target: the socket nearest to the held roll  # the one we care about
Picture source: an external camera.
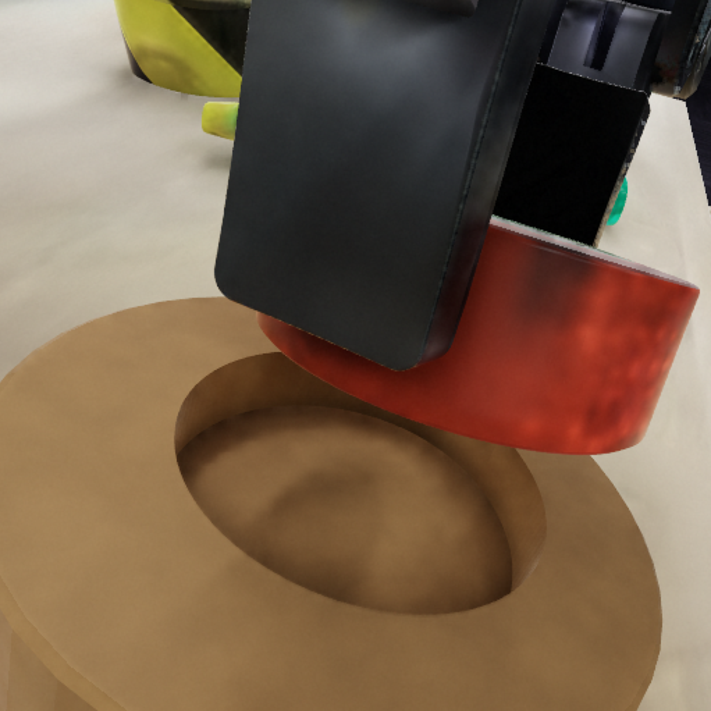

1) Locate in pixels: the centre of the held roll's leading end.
[458, 360]

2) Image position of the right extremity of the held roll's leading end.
[641, 419]

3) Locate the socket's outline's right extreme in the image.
[550, 527]

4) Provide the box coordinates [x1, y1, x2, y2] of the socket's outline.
[175, 351, 546, 614]

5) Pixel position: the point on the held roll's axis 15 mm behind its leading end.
[492, 252]

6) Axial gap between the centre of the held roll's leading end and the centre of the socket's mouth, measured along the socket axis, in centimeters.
1.7 cm

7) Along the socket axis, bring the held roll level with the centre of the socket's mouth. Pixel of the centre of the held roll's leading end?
[414, 453]

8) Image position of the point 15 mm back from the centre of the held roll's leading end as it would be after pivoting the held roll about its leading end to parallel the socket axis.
[505, 260]

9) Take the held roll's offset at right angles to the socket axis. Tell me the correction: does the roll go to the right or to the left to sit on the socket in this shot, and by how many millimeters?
To the left, 4 millimeters

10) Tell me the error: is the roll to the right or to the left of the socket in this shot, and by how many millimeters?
To the right, 4 millimeters

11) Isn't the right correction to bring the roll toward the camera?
Yes

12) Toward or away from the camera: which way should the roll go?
Toward the camera

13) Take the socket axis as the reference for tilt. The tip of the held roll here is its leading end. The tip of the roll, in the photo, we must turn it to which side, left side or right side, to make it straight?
left

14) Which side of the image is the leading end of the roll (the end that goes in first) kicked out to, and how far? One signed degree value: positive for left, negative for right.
-7°

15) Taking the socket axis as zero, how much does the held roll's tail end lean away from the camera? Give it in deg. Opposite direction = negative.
9

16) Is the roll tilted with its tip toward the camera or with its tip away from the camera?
It's tilted 9° with its tip toward the camera.
